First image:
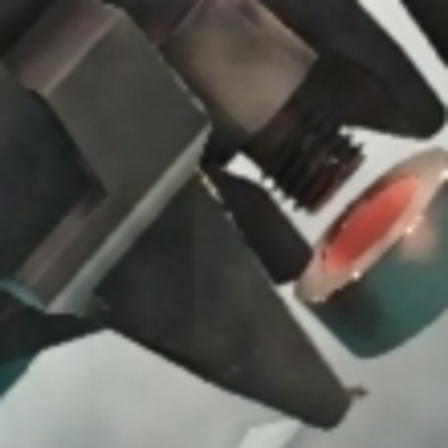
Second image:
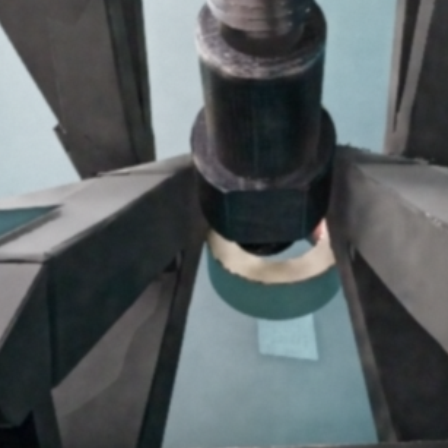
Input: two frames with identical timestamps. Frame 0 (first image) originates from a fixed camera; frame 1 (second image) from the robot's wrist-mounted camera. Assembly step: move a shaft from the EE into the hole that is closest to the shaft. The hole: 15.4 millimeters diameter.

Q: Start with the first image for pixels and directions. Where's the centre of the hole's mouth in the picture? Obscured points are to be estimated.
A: x=370, y=223

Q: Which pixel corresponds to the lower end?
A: x=342, y=185

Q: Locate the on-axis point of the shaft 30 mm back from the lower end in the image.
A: x=151, y=18

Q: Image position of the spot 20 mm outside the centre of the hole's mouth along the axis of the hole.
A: x=253, y=105

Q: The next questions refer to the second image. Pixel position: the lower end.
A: x=264, y=227

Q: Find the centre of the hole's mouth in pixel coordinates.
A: x=277, y=226

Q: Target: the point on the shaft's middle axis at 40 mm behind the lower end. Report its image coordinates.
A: x=260, y=72

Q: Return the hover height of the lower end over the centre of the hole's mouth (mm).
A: 4.3 mm

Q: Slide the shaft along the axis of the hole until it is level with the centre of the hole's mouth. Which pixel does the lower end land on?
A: x=264, y=244

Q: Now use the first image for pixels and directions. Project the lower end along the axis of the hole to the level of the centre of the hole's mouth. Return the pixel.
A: x=366, y=210

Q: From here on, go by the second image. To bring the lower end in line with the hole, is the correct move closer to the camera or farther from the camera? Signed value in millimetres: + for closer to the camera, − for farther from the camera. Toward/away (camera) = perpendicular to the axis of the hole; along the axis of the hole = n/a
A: -4.2

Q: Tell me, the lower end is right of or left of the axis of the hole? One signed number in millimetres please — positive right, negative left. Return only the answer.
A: -2.2

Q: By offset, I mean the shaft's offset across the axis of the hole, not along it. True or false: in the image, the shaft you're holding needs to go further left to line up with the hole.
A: False

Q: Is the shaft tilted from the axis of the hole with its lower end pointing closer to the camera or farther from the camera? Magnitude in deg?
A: Farther, 14°

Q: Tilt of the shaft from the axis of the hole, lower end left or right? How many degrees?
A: 0°
